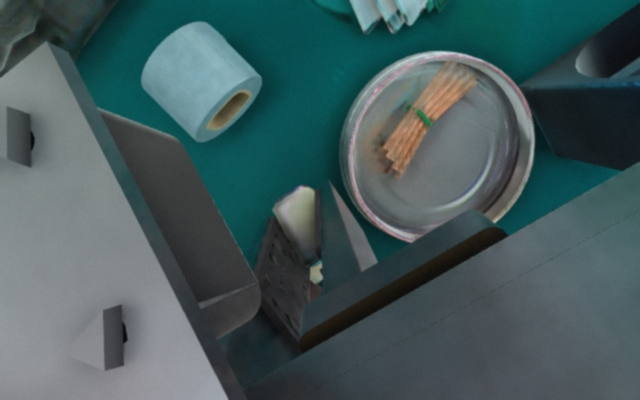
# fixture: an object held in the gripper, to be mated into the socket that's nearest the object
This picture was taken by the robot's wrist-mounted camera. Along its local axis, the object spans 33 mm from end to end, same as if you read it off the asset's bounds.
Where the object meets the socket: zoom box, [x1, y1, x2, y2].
[80, 20, 330, 270]
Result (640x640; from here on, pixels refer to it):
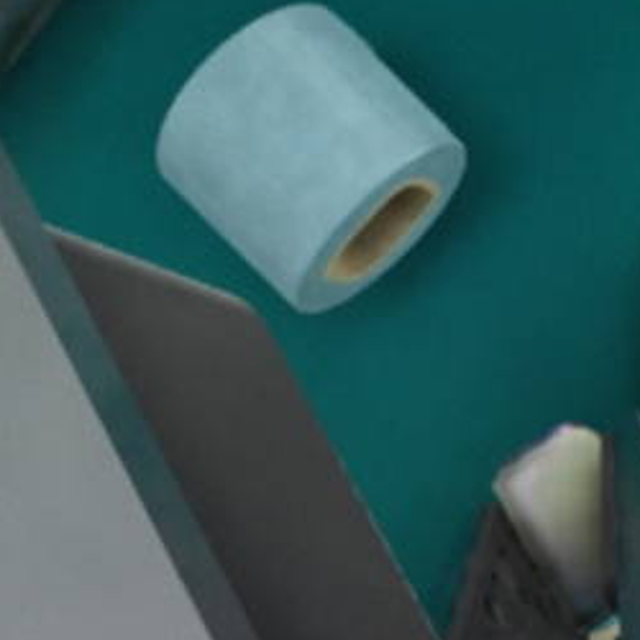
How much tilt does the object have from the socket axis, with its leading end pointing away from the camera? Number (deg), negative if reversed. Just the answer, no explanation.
14.4
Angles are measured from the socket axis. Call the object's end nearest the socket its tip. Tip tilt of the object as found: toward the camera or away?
As found, the tip is tilted 14.4° away from the camera.
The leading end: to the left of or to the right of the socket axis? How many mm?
left, 5.9 mm
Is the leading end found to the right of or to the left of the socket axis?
left
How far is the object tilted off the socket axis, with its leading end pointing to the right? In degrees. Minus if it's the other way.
14.3
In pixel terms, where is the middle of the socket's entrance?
(384, 231)
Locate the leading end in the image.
(541, 448)
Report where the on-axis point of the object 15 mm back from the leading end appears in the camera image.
(594, 541)
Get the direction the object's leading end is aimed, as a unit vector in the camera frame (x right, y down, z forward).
[-0.50, -0.84, 0.22]
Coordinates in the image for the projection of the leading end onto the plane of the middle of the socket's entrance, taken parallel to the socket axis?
(350, 258)
